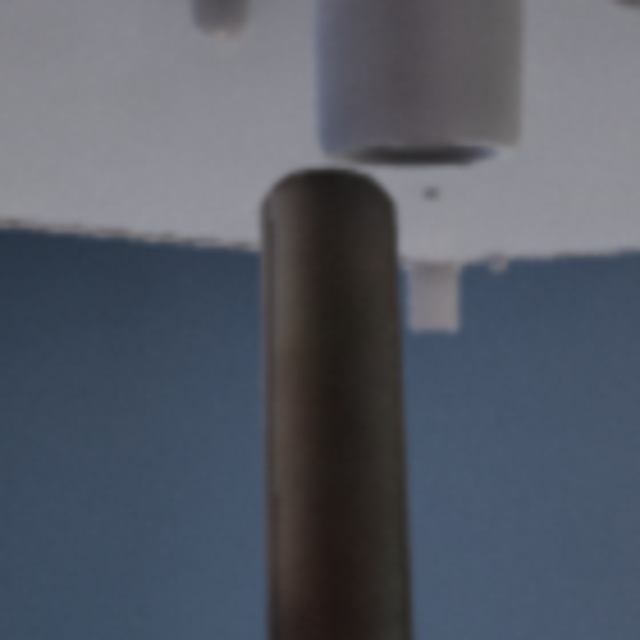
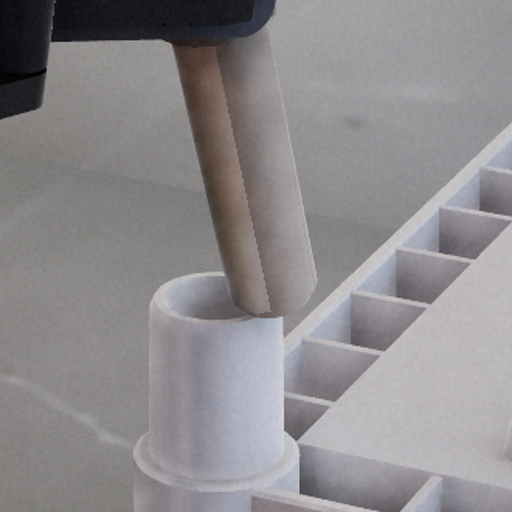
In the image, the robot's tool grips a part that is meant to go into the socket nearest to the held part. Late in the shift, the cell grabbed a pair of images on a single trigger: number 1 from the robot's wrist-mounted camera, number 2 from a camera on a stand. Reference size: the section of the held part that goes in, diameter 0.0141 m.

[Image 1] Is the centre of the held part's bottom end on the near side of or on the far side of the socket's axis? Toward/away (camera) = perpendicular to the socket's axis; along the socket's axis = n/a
Far side

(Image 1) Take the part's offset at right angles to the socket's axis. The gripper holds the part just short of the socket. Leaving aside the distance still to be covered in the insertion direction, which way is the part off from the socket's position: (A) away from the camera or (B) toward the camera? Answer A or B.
A

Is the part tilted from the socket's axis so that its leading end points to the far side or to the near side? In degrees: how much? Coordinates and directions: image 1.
12.7 deg to the far side

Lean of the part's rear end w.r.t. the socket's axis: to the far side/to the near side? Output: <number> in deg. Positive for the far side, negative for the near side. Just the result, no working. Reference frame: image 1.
-12.7

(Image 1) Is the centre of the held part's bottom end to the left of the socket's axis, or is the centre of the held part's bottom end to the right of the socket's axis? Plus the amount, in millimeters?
9.3 mm left

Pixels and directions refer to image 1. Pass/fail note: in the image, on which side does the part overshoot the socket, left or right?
Left

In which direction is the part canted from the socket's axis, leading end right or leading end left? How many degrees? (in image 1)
1.1 deg right
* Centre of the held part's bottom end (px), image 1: (327, 184)
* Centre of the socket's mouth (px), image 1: (420, 155)
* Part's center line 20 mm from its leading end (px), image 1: (326, 378)
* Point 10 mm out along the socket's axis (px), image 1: (421, 258)
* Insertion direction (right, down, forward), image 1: [-0.02, -1.00, -0.10]
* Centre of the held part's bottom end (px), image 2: (274, 300)
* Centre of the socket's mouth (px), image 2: (216, 297)
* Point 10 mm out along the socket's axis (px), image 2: (216, 237)
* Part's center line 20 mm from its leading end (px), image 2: (250, 187)
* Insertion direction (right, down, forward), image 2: [0.01, 0.91, 0.42]
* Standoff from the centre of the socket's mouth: 2.1 mm
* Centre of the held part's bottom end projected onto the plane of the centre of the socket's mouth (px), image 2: (274, 313)
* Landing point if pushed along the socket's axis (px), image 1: (327, 163)

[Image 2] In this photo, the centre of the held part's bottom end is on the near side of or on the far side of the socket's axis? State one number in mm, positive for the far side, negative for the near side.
-5.7
